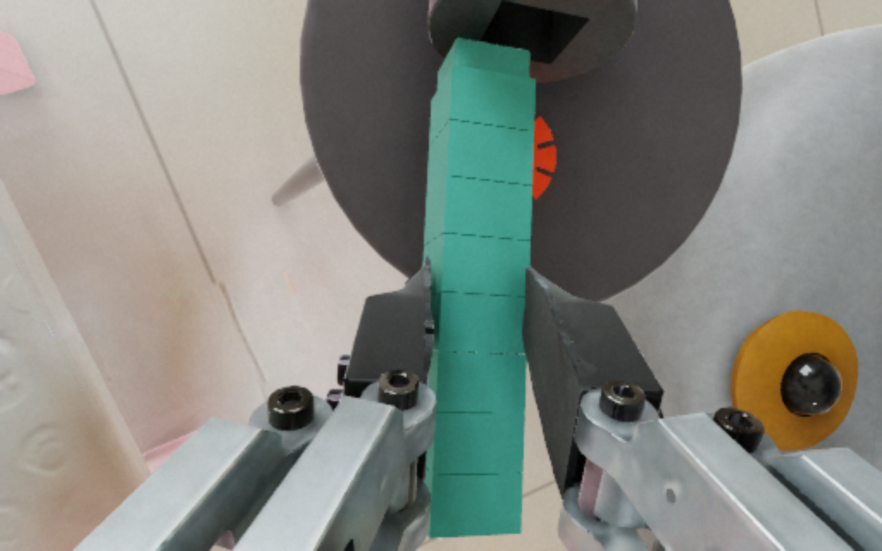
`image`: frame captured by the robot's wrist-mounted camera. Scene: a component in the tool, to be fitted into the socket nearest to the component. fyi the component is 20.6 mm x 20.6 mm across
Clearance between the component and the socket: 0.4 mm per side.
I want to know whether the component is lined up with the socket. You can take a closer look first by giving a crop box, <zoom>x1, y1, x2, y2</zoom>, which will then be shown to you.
<zoom>290, 0, 700, 410</zoom>
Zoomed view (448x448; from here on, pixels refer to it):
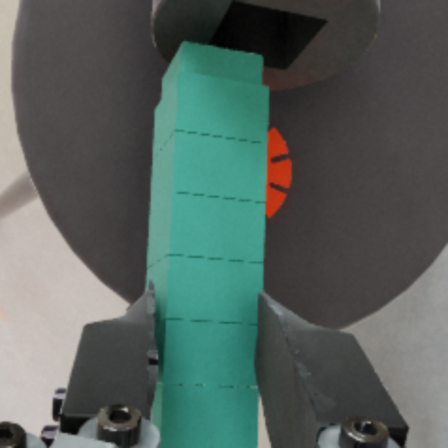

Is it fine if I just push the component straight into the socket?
Not yet. Shift the component 11 mm to the right and 4 mm toward the viewer. Then guide it straight in.

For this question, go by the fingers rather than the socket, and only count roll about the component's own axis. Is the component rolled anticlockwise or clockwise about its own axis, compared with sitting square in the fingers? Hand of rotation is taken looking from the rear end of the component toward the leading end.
clockwise

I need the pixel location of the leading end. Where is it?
(210,67)

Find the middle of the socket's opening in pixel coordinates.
(261,38)

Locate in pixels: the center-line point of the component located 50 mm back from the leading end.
(201,281)

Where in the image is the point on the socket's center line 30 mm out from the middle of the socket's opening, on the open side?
(256,167)

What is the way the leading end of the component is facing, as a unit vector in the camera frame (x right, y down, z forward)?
[0.05, -0.99, 0.10]

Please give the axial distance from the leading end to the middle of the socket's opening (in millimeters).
5 mm

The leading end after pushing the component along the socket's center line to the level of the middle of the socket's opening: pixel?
(211,47)
